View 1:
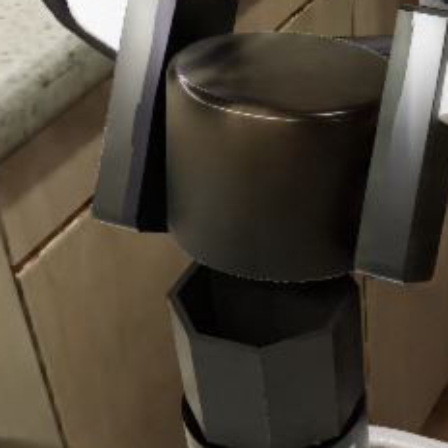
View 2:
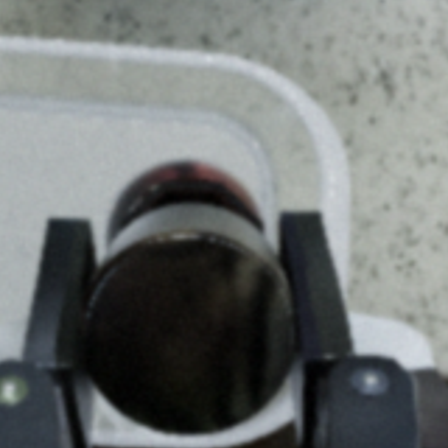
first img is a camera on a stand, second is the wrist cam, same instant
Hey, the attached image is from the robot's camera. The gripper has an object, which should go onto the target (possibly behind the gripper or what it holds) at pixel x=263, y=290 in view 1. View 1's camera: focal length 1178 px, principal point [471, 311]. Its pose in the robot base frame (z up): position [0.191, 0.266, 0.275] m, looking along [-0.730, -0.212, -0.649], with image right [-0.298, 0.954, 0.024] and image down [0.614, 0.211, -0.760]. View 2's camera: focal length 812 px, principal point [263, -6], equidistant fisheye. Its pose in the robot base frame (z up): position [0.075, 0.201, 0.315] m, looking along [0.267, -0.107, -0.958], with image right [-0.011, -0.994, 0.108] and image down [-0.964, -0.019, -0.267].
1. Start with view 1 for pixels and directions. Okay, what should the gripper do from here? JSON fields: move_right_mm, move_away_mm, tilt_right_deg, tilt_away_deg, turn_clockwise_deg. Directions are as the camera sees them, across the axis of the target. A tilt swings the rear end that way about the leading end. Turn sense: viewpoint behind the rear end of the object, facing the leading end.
{"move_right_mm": -4.0, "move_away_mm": -6.5, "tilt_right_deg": -7, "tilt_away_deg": -8, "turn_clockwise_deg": 0}
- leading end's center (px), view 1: [282, 226]
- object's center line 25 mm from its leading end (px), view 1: [287, 71]
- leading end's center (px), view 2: [191, 295]
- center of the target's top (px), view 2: [192, 252]
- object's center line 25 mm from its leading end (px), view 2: [189, 340]
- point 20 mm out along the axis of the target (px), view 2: [194, 257]
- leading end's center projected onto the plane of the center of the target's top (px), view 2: [190, 291]
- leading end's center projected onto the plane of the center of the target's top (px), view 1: [286, 261]
